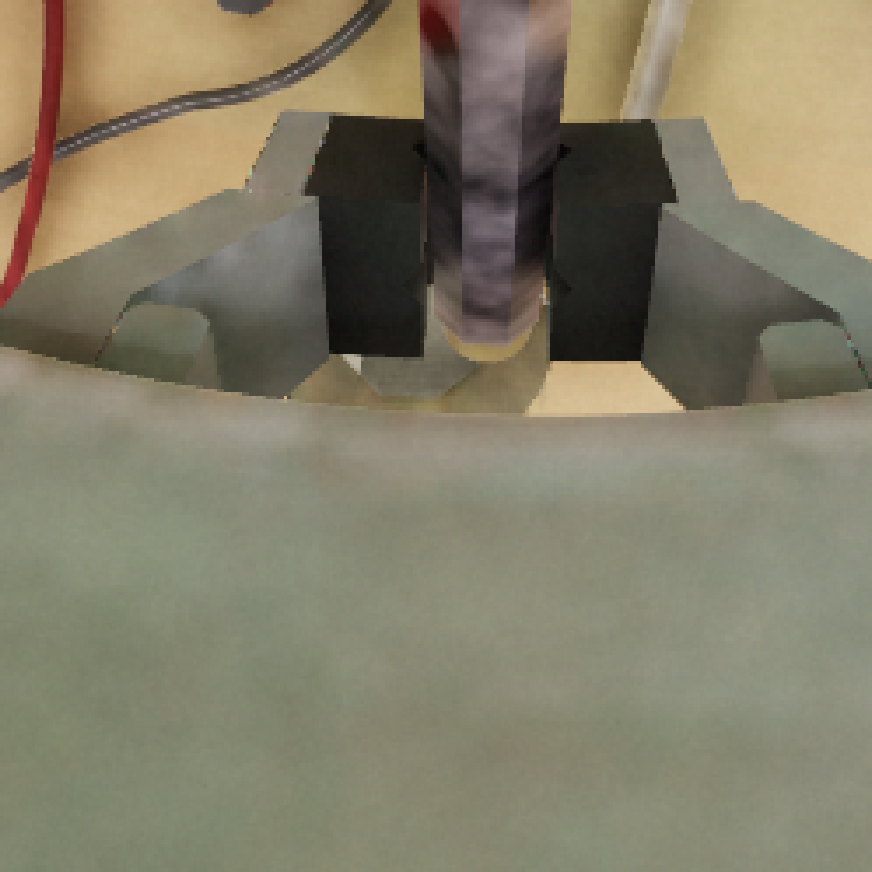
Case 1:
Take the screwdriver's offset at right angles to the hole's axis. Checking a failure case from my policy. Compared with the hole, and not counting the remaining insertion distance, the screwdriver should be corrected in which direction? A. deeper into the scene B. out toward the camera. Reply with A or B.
A
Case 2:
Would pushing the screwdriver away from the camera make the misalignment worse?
No
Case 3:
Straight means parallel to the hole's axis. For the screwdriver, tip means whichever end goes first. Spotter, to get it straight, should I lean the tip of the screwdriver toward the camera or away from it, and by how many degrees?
Away from the camera, 3°
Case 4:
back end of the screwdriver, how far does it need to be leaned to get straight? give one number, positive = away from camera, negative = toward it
-3°
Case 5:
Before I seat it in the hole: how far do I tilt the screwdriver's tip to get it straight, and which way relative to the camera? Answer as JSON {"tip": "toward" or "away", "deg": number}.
{"tip": "away", "deg": 3}
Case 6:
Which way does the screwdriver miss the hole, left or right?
right
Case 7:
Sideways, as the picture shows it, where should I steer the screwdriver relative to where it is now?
Further left
